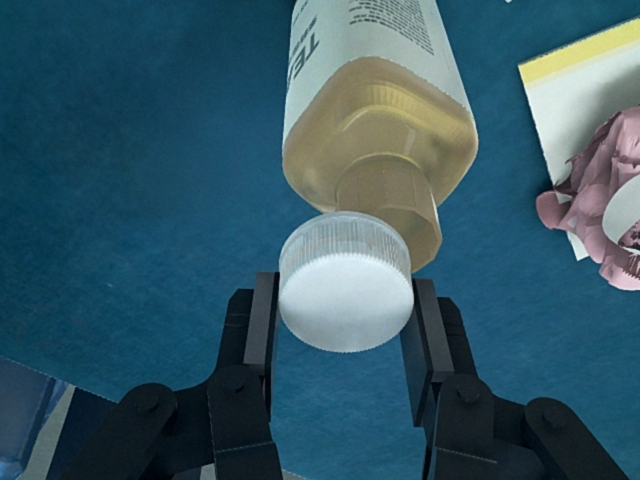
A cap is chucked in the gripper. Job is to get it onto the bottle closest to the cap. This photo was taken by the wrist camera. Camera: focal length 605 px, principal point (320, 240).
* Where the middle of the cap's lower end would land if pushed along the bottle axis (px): (343, 241)
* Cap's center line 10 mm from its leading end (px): (345, 287)
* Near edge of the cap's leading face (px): (338, 210)
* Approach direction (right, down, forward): [0.00, -0.71, 0.71]
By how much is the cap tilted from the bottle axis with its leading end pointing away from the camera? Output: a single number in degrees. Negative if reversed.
9
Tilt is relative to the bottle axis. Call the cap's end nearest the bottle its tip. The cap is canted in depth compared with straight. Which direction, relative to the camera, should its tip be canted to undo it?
Toward the camera
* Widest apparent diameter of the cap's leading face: 130 px
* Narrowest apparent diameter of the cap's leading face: 101 px
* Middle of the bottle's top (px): (388, 243)
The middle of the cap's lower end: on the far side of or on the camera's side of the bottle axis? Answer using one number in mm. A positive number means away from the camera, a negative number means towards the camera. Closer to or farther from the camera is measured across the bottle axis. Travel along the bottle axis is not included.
-2.4
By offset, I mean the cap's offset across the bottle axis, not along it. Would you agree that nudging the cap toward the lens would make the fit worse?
Yes
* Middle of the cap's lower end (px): (344, 264)
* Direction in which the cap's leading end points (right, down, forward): [0.01, -0.59, 0.80]
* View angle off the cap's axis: 39°
